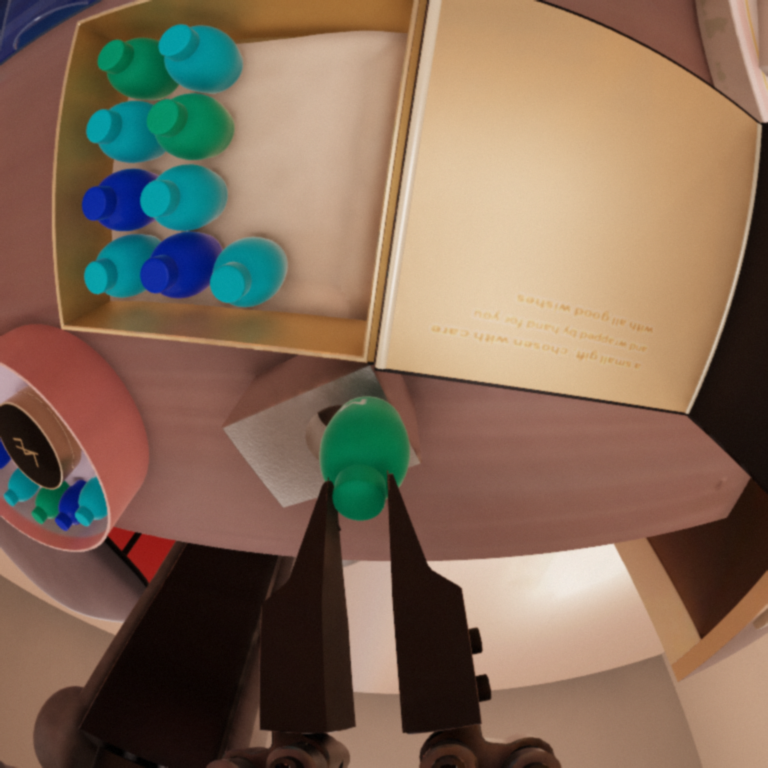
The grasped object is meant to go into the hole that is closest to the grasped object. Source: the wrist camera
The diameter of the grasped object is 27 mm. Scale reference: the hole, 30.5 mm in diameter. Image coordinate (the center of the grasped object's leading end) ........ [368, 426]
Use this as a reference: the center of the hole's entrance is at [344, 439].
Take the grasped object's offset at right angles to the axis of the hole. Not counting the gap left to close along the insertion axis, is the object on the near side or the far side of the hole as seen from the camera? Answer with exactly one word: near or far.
near
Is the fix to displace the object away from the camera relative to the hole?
Yes
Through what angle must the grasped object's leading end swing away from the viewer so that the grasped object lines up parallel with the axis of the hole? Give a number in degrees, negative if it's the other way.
-6
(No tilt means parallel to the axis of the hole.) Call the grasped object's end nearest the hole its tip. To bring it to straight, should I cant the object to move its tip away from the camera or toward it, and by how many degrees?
Tip toward the camera, 6°
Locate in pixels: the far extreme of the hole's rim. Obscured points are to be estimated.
[341, 470]
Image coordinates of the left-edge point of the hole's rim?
[305, 434]
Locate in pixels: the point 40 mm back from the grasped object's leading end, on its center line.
[358, 499]
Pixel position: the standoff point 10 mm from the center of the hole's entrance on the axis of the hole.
[342, 455]
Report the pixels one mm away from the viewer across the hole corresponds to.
2.1
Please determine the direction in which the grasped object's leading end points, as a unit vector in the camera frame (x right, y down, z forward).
[0.02, -0.35, 0.93]
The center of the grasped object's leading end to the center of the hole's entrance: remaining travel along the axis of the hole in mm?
10 mm
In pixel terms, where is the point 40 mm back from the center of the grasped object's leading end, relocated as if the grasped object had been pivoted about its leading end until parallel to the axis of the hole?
[361, 511]
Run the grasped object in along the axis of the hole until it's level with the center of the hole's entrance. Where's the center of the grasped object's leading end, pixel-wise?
[369, 411]
